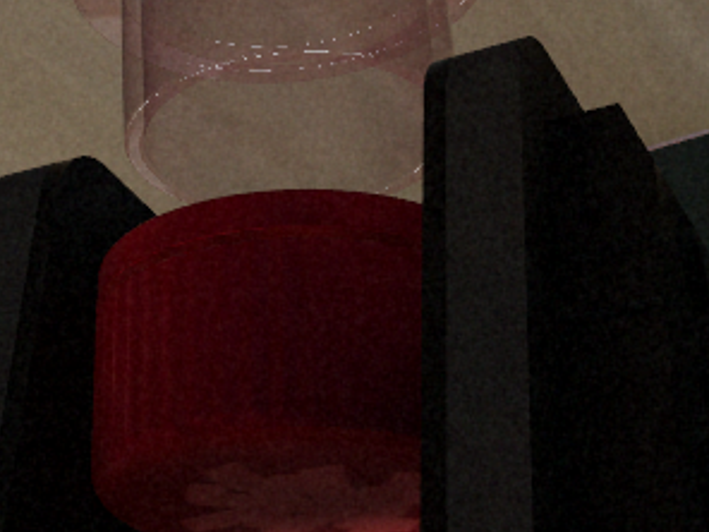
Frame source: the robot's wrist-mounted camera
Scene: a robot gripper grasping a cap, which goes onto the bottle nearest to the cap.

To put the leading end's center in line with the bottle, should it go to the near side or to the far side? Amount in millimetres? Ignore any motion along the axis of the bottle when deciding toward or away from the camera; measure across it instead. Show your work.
Leading end at (307, 283), bottle at (294, 141)
Gap along the axis ≈ 11.4 mm
Pushed straight on, it lands at (297, 142)
Its miss has a component of 1.3 px to the far side
Scale that way ≈ 6.63 px/mm
Offset = 1.3 / 6.63 = 0.2 mm
Final answer: 0.2 mm to the near side
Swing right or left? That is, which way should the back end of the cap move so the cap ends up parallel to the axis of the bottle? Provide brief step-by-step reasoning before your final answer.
Leading end at (307, 283)
10 mm back along its center line: (307, 416)
If it were straight, that would be at (317, 416)
The difference has a component of 9.8 px left
At about 14.66 px/mm, that's 9.8 / 14.66 = 0.7 mm
Its back end leans asin(0.7 / 10) = 4° that way, so its leading end points right
Final answer: right
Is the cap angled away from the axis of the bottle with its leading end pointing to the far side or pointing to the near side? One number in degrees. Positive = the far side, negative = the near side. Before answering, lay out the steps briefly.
If it were straight, the cap would be seen about 65° from end-on
It's seen about 65° from end-on
Its back end leans 65 - 65 = 0°
Final answer: 0
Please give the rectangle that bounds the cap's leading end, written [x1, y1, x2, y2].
[98, 186, 514, 361]
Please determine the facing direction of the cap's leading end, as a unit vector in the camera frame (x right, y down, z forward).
[0.00, -0.90, 0.44]
